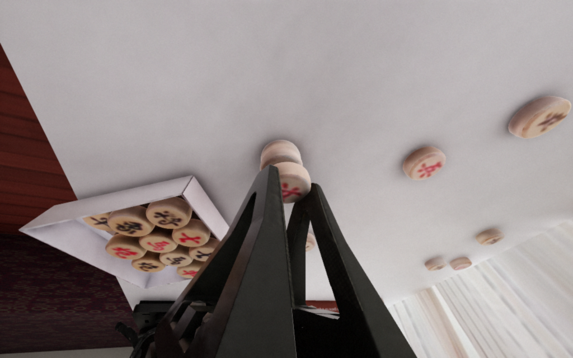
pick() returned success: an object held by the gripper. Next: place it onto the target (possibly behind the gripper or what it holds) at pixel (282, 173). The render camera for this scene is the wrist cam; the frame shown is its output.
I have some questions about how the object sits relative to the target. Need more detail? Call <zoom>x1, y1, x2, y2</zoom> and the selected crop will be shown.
<zoom>240, 130, 340, 230</zoom>
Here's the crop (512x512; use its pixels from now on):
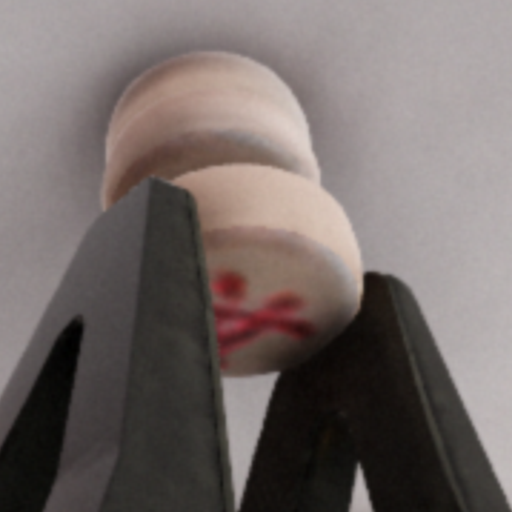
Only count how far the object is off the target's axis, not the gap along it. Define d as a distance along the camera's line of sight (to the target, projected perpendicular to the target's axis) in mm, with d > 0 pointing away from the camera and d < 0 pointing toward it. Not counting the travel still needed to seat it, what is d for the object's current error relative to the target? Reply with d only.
-2
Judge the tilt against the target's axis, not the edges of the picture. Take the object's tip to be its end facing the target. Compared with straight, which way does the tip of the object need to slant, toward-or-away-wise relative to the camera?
Away from the camera
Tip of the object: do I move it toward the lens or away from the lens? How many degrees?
Away from the lens, 7°
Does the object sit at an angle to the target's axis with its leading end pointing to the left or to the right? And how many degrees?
3° right
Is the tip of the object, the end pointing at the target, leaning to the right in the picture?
Yes
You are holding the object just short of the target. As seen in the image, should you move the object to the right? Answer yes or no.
No
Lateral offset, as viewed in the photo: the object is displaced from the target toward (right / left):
Right
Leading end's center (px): (234, 243)
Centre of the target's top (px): (215, 221)
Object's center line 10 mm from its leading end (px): (240, 313)
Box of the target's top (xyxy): [106, 131, 320, 299]
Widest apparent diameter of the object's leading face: 233 px
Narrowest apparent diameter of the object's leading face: 158 px
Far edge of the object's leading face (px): (244, 315)
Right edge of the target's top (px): (322, 206)
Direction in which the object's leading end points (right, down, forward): [-0.06, -0.74, 0.67]
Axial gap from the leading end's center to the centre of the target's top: 7 mm
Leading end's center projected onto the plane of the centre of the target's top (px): (229, 207)
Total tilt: 7°
